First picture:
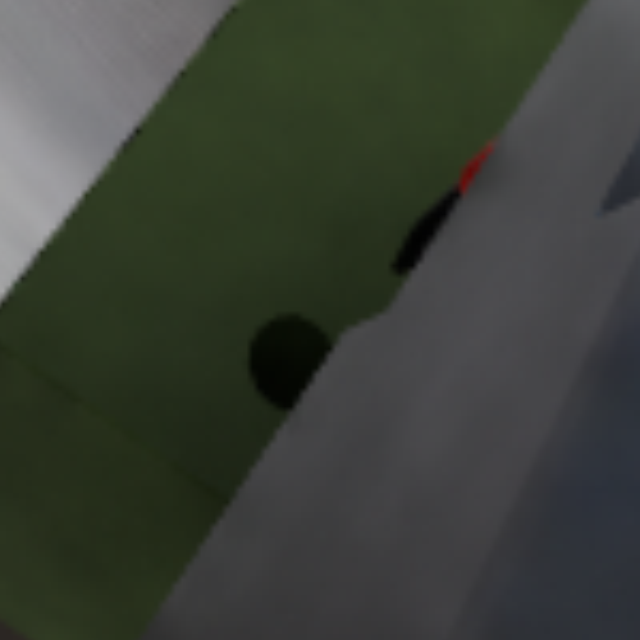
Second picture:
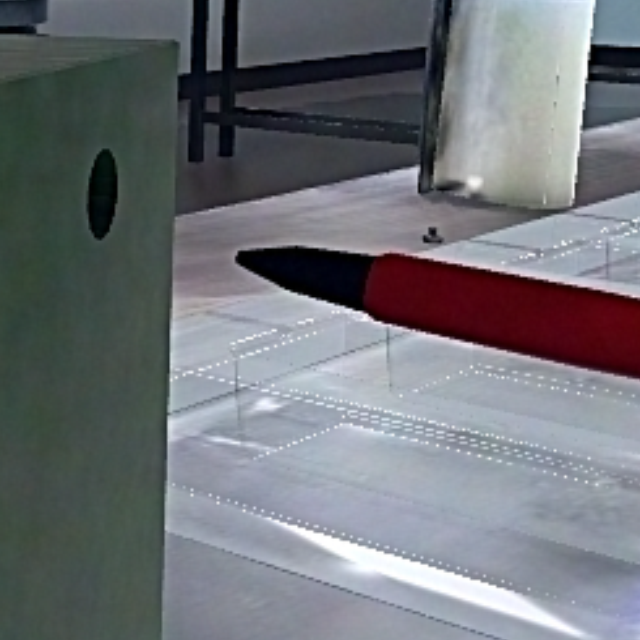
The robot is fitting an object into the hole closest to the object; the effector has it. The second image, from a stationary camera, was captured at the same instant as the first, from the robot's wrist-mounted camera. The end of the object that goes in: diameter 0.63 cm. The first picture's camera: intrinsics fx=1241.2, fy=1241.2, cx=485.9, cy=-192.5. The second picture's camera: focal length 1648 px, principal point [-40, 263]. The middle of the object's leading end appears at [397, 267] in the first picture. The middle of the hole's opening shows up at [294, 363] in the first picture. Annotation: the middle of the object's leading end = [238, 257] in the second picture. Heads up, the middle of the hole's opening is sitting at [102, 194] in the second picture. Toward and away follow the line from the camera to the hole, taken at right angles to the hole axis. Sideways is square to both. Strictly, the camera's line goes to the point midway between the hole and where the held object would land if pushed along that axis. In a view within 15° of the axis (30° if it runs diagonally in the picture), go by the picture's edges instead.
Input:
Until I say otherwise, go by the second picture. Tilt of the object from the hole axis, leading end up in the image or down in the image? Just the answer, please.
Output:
Up
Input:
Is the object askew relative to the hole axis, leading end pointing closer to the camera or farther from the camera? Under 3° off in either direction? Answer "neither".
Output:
Farther
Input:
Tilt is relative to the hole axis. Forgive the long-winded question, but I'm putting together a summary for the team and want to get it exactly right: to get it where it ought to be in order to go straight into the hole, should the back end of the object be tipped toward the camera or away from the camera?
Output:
Away
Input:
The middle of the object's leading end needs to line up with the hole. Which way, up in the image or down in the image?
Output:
Up
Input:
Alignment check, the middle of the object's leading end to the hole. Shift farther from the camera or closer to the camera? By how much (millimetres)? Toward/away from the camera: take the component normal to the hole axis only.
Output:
Farther, 1 mm
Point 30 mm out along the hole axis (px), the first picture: [459, 196]
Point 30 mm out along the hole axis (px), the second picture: [445, 219]
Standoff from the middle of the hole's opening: 13 mm
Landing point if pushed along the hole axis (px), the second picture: [95, 244]
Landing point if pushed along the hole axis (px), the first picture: [332, 333]
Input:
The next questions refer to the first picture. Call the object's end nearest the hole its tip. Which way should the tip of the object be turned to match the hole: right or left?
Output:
Right
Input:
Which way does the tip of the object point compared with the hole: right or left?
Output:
Left
